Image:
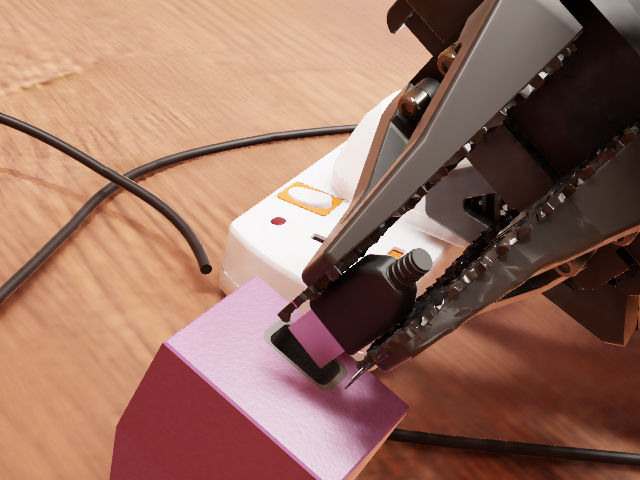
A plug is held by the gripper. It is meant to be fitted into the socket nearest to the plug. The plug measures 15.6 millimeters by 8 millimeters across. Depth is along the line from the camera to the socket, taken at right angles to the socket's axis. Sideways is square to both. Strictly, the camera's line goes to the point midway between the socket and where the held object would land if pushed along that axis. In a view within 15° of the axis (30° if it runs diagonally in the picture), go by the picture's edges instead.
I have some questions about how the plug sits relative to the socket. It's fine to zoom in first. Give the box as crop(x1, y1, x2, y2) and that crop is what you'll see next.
crop(140, 120, 470, 450)
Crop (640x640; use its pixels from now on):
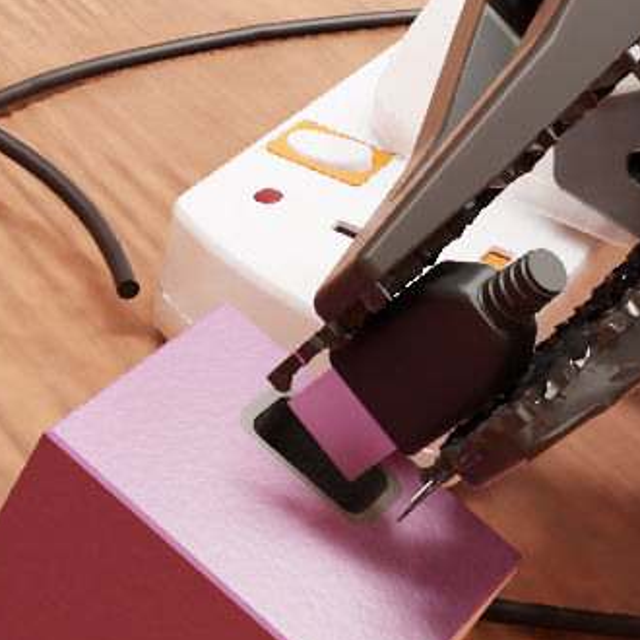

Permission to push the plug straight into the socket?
No. Swing the plug's rear end 13° to the left and 9° away from the viewer, pivoting on its leading end. Move the plug 1 mm away from the viewer. Then push it straight in.

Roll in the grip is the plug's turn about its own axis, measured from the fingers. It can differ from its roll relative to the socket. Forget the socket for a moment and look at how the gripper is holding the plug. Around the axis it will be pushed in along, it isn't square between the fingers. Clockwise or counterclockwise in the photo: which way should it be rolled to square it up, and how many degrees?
counterclockwise, 2 degrees
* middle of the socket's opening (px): [321, 454]
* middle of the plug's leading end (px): [329, 433]
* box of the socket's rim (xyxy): [245, 390, 395, 519]
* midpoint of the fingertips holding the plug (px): [416, 378]
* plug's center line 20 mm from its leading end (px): [423, 362]
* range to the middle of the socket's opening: 28.2 cm
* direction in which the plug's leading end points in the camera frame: [-0.54, 0.46, 0.71]
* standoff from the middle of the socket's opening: 5 mm
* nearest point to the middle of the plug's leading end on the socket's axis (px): [337, 429]
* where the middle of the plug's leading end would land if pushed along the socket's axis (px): [312, 457]
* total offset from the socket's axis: 2 mm
